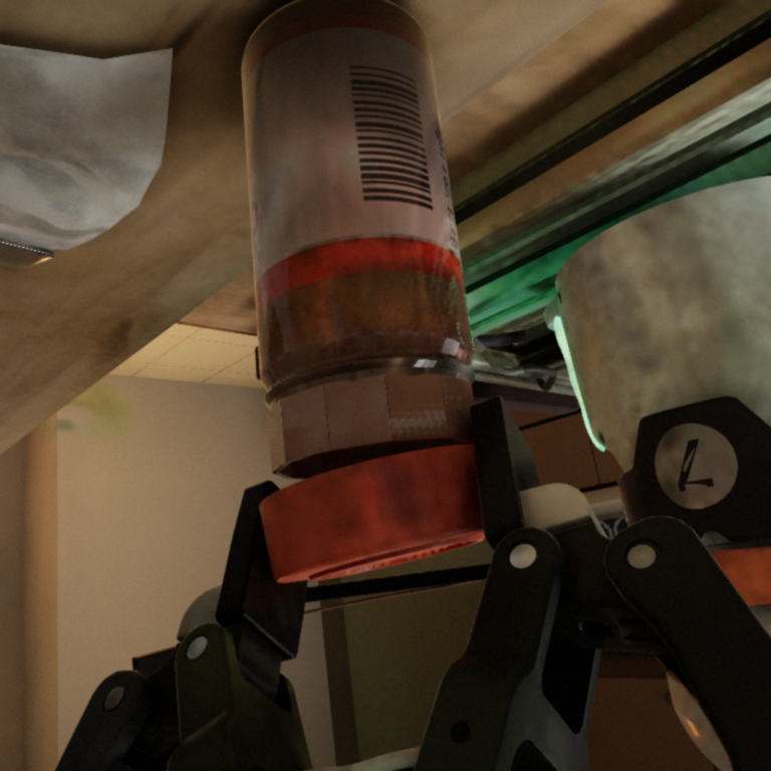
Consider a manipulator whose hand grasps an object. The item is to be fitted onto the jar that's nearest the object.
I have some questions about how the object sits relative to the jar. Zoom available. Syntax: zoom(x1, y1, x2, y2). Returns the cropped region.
zoom(160, 270, 520, 630)
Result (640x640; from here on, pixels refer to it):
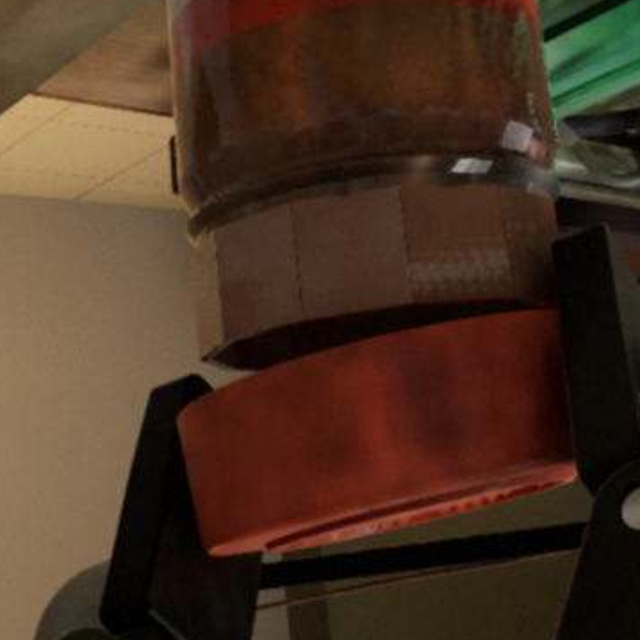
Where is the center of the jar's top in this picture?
(389, 339)
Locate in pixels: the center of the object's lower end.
(392, 373)
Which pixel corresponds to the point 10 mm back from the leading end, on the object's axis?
(410, 449)
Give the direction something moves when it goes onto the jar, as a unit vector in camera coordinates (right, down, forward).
[-0.13, -0.96, 0.26]
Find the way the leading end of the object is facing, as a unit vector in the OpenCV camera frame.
[-0.23, -0.93, 0.28]
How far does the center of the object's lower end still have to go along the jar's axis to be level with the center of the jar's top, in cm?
0.50 cm
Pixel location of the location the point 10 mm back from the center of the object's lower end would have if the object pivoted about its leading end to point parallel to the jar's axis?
(402, 451)
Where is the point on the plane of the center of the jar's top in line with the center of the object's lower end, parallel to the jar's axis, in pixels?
(388, 335)
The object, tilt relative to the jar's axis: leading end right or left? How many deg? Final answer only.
6.0° left
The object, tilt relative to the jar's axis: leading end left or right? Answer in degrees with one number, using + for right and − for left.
-6.0
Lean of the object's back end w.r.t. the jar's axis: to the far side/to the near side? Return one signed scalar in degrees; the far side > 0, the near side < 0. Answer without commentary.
-1.6
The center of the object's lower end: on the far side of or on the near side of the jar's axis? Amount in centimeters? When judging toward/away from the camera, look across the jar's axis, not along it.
0.38 cm to the near side
